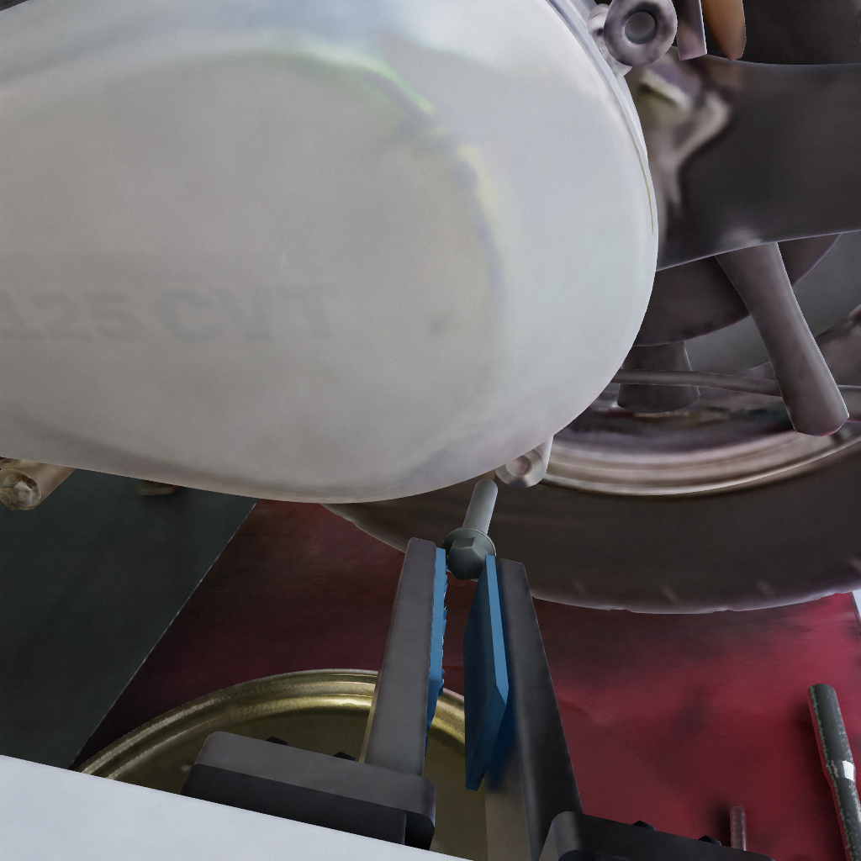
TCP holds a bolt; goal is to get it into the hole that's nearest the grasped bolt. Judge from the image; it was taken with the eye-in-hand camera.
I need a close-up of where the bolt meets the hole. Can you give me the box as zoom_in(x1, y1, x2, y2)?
zoom_in(390, 380, 590, 580)
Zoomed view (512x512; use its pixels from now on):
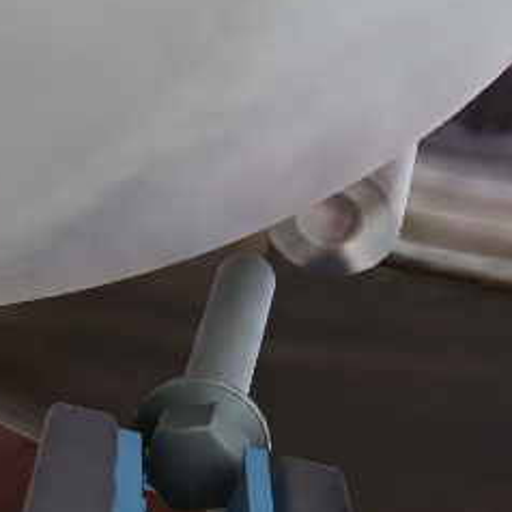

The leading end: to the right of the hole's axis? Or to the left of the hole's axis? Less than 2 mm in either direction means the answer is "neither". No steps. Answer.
Left

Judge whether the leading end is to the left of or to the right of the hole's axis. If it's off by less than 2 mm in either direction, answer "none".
Left
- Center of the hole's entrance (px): (330, 220)
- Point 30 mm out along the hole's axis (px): (293, 384)

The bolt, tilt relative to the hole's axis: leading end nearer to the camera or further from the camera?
Further

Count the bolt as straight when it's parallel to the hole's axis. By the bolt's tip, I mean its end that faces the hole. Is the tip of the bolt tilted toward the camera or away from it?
away
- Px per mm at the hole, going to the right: 9.3
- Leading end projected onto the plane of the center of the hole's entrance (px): (270, 190)
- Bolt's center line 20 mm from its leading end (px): (221, 365)
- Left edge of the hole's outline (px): (300, 213)

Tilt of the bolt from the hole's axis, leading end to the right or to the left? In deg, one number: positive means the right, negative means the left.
0.0
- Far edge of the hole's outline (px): (323, 244)
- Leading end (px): (246, 276)
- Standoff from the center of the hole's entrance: 16.9 mm
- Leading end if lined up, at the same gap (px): (310, 308)
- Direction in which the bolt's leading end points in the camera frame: [0.18, -0.35, 0.92]

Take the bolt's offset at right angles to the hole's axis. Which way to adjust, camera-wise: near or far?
Far.

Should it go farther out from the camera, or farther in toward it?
Farther out from the camera, 1.9 mm.
